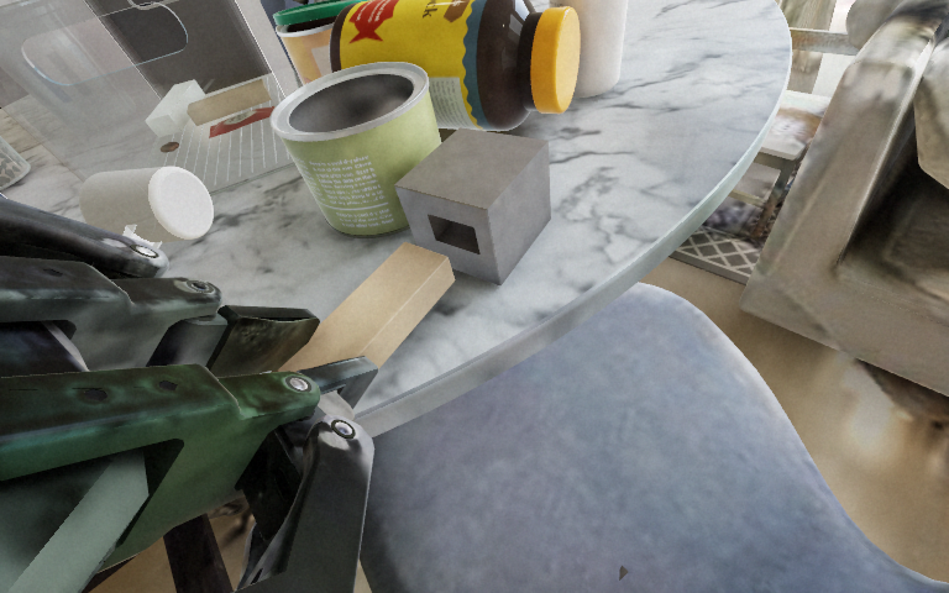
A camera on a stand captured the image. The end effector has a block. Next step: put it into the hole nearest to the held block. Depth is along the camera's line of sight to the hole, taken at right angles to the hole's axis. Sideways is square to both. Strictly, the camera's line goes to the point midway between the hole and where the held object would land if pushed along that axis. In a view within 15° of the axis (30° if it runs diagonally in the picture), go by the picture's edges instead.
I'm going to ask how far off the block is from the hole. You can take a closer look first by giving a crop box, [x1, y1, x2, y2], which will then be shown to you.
[270, 170, 500, 400]
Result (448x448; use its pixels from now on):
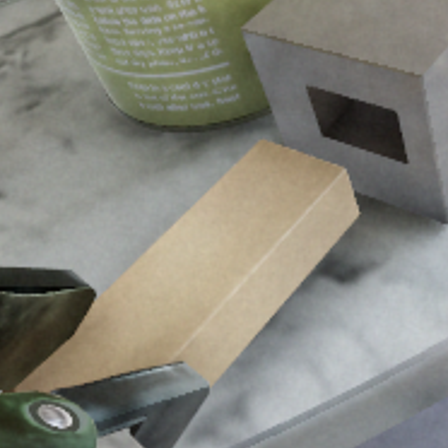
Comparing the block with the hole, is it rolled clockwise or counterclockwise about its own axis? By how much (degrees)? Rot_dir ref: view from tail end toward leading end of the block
0°
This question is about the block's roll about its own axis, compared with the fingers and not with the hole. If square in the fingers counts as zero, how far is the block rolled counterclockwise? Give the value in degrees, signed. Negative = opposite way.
20
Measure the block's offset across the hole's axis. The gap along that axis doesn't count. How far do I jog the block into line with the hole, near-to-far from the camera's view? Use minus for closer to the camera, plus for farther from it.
-2 mm
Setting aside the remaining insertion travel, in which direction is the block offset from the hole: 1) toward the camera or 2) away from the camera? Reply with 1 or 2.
2
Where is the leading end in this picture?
(311, 175)
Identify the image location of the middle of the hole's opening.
(356, 124)
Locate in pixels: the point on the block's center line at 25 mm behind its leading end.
(238, 252)
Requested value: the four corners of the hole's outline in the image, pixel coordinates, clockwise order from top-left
(304, 84), (396, 111), (408, 164), (321, 135)
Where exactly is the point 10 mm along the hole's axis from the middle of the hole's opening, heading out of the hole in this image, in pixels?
(331, 152)
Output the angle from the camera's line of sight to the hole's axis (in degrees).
57
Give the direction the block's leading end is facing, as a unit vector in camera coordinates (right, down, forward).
[0.55, -0.68, 0.48]
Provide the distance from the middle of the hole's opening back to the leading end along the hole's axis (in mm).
17
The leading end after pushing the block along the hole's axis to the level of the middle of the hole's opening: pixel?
(354, 128)
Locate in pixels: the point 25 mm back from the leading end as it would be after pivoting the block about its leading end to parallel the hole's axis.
(239, 254)
